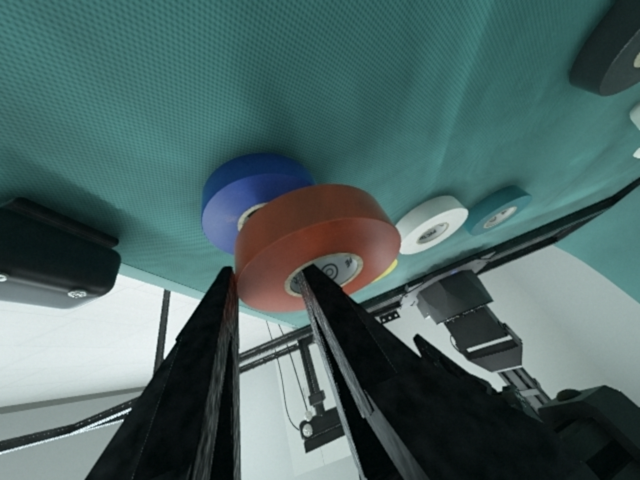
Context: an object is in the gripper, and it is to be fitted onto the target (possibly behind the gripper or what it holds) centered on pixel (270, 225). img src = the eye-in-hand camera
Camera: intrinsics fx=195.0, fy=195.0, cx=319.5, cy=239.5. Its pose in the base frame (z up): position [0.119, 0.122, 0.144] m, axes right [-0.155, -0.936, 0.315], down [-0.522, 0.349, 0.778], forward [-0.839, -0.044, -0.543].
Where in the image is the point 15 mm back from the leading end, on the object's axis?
(322, 270)

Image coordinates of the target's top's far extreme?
(282, 254)

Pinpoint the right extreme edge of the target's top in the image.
(326, 209)

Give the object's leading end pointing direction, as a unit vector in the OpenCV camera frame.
[-0.29, -0.76, 0.58]

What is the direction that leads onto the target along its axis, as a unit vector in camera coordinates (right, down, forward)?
[-0.32, -0.78, 0.54]

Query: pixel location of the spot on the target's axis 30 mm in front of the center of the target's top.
(280, 266)

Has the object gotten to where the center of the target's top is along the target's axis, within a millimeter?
no

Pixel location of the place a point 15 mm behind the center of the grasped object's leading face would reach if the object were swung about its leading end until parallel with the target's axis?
(323, 270)

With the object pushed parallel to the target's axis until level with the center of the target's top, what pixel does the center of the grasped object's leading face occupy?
(299, 207)

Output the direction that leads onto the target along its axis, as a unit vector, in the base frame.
[0.00, 0.00, -1.00]

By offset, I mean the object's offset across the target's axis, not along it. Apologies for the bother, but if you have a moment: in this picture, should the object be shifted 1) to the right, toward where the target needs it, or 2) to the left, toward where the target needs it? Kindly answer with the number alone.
2

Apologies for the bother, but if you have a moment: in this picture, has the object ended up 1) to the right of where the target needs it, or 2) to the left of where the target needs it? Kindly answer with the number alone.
1

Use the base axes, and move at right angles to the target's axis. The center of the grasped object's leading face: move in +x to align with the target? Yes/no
no

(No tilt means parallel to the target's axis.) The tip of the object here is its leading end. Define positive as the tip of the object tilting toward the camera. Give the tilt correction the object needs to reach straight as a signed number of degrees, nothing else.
3

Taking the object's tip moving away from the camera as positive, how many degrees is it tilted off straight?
3°

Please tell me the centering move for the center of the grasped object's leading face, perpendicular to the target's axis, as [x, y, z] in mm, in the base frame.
[-6.2, 20.6, 0.0]

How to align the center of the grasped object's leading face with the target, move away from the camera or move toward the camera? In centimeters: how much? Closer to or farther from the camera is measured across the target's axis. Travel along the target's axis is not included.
away, 0.85 cm
